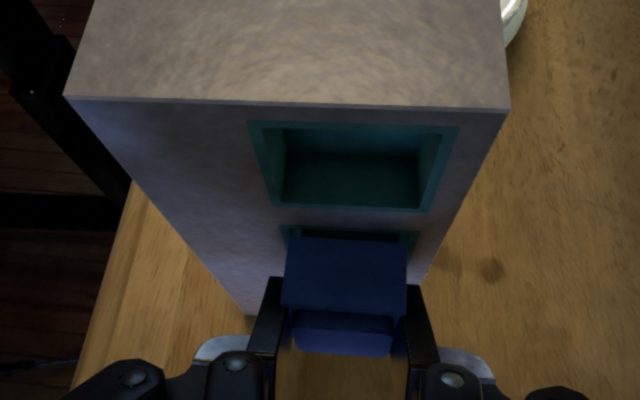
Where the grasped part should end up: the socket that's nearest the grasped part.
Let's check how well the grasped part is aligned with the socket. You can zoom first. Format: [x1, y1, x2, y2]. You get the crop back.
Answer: [160, 160, 400, 400]
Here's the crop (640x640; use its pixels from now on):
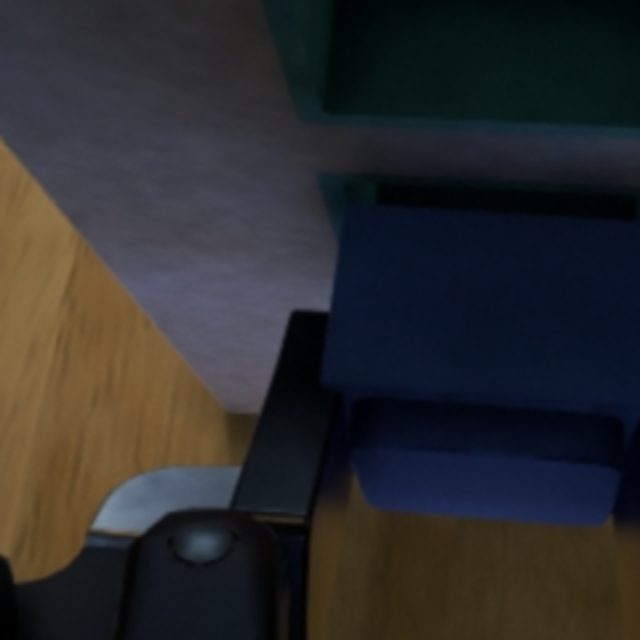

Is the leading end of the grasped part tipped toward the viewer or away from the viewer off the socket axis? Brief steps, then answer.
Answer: If it were straight, the grasped part would be seen about 72° from end-on
It's seen about 67° from end-on
Its tail end leans 72 - 67 = 5° toward the viewer, so its leading end points away from the viewer
Answer: Away

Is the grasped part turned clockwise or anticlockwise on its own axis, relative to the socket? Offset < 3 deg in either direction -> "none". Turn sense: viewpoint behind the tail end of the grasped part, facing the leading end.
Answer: none

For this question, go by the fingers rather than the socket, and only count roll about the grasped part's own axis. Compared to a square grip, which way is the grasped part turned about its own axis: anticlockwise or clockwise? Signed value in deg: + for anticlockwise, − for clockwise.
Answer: 2

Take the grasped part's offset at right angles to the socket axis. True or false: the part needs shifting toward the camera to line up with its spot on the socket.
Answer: False

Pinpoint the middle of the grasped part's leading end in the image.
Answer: [499, 271]

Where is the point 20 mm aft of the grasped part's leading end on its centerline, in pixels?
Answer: [487, 452]

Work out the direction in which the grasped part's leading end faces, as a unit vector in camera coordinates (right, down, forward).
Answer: [0.09, -0.87, 0.49]

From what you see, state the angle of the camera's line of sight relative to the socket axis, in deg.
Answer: 71 deg

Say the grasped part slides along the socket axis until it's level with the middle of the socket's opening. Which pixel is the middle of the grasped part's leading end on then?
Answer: [501, 238]

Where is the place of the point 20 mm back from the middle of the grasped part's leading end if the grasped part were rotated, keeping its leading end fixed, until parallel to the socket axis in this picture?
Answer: [490, 456]

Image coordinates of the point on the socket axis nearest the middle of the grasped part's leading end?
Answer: [500, 276]
